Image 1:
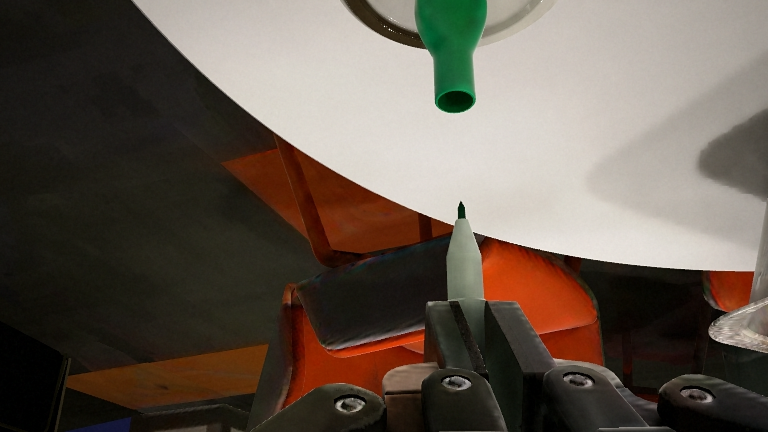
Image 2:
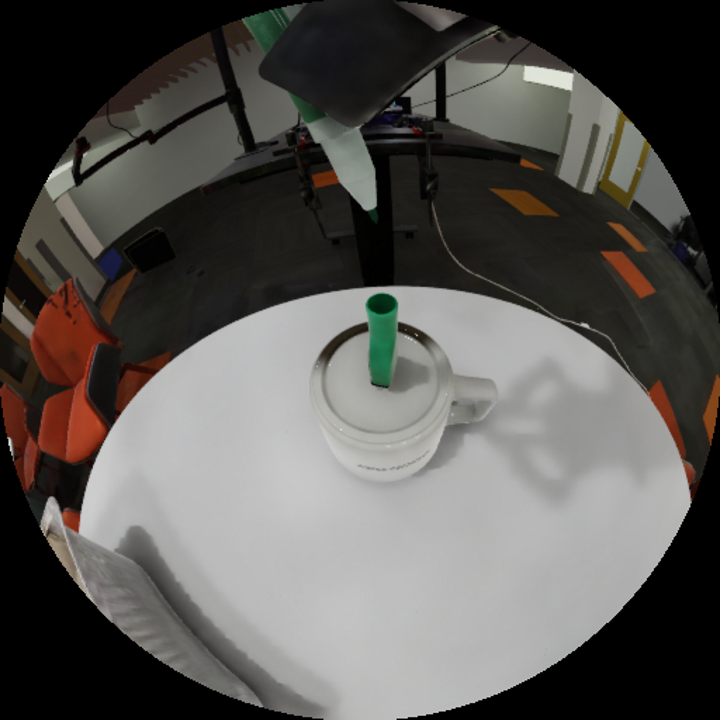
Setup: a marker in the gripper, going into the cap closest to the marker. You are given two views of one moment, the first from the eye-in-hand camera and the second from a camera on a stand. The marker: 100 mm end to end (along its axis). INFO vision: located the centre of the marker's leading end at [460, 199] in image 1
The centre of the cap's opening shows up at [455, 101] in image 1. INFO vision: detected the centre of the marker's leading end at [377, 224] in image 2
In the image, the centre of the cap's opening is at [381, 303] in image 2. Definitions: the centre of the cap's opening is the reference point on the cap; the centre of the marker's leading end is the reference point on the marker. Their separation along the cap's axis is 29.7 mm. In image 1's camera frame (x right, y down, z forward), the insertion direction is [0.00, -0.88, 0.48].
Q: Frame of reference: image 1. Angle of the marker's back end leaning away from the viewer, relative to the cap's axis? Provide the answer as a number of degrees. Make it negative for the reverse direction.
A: 14
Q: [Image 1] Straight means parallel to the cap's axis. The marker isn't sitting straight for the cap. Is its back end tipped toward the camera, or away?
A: Away
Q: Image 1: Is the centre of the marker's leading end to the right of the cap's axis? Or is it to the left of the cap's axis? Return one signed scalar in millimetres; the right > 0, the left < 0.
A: 0.1
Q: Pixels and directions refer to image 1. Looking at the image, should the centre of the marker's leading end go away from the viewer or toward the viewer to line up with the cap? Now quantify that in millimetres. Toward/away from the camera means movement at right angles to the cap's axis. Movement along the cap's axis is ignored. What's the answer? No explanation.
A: 0.1 mm away
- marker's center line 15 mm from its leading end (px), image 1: [463, 260]
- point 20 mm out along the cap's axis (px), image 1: [458, 166]
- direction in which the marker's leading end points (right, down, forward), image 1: [-0.02, -0.97, 0.25]
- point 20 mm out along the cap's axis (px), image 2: [378, 254]
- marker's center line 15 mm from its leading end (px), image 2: [355, 171]
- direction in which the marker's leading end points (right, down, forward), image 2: [0.35, 0.49, 0.80]
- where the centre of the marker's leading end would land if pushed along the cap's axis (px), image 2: [382, 303]
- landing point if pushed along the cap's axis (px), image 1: [455, 101]
